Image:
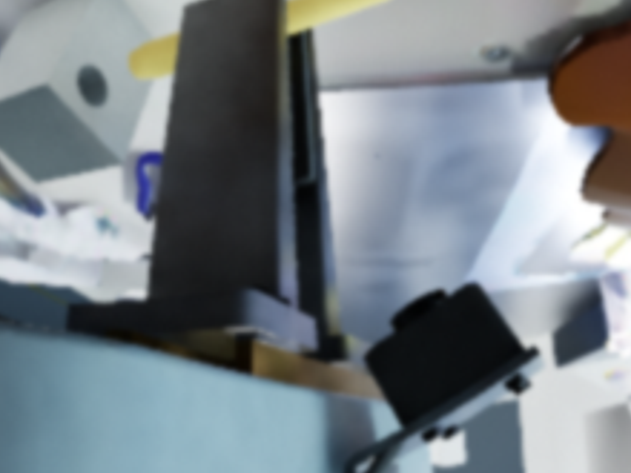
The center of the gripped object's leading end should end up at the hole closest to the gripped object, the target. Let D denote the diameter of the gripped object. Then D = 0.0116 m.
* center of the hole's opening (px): (92, 85)
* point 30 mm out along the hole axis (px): (164, 61)
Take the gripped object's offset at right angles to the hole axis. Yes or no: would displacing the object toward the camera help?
No
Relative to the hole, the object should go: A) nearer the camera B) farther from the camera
B
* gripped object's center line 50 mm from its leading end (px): (279, 19)
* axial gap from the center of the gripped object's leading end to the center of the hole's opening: 20.1 mm
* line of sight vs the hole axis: 49°
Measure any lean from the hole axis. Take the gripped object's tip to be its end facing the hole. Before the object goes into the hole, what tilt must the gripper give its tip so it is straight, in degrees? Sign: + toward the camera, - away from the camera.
-4°
